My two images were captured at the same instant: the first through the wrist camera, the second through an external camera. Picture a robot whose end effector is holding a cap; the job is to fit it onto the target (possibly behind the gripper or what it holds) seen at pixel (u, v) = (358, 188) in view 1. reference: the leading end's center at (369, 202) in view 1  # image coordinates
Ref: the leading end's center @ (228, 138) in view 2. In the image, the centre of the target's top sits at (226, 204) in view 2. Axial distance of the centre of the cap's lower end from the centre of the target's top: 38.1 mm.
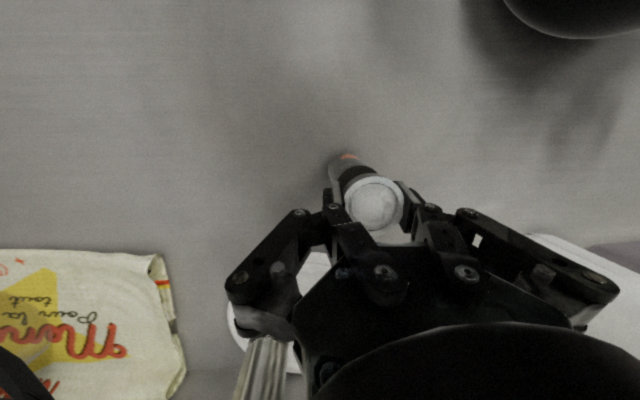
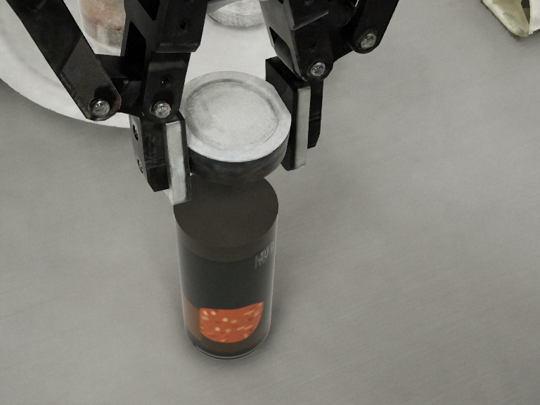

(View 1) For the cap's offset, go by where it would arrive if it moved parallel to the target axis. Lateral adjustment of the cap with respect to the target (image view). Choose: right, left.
Right
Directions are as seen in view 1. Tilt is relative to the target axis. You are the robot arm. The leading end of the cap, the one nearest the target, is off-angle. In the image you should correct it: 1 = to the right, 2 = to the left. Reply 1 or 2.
2
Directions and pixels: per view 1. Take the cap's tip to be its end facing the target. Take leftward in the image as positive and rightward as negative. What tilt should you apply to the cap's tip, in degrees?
3°
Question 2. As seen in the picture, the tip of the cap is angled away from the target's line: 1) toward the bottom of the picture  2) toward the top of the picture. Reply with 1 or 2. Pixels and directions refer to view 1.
1
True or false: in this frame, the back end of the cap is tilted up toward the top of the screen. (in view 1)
True
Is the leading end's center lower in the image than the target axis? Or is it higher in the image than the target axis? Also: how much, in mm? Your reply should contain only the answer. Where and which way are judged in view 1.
1.5 mm higher
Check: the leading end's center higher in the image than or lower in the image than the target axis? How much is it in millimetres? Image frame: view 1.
1.5 mm higher
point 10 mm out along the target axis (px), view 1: (361, 192)
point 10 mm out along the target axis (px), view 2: (226, 188)
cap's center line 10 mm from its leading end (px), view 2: (230, 119)
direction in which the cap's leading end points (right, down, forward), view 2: [-0.11, 0.60, 0.79]
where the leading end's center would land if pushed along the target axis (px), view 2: (229, 207)
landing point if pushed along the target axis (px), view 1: (358, 187)
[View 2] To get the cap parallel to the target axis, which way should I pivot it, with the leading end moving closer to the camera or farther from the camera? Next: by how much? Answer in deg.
2° closer
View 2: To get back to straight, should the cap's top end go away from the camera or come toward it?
Away
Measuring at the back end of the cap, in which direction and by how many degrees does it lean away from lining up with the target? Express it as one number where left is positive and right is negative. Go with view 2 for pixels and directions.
-4°
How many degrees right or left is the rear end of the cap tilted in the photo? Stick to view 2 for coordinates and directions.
4° right.
